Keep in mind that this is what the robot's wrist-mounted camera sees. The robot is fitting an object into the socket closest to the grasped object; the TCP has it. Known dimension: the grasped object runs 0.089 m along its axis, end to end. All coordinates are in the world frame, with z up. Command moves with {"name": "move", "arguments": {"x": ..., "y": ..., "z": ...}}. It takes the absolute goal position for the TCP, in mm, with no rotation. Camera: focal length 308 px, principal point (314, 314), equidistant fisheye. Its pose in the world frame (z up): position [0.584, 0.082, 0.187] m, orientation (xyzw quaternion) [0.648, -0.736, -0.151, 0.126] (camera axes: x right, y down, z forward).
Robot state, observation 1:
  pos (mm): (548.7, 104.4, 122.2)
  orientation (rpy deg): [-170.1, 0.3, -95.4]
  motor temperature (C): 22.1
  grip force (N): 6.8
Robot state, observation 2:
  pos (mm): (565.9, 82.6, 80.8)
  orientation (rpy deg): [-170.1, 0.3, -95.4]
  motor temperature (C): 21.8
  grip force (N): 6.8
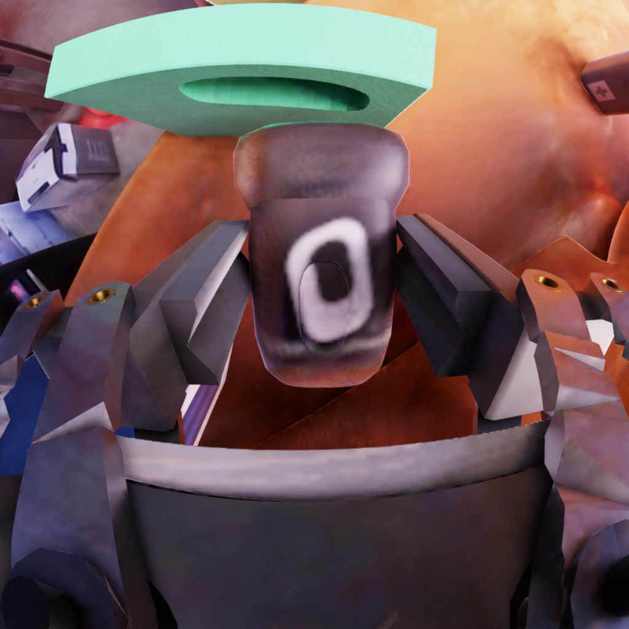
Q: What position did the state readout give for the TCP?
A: (565.9, 82.6, 80.8)

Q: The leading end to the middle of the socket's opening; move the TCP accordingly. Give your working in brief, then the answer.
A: Now at (565.9, 82.6, 80.8)
Move by (12.7, 13.0, 4.8)
x: 565.9 + 12.7 = 578.6
y: 82.6 + 13.0 = 95.6
z: 80.8 + 4.8 = 85.6
Final answer: {"name": "move", "arguments": {"x": 578.6, "y": 95.6, "z": 85.6}}

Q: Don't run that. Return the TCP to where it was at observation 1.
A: {"name": "move", "arguments": {"x": 548.7, "y": 104.4, "z": 122.2}}

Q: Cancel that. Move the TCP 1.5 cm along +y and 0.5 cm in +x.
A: {"name": "move", "arguments": {"x": 570.9, "y": 97.6, "z": 80.8}}
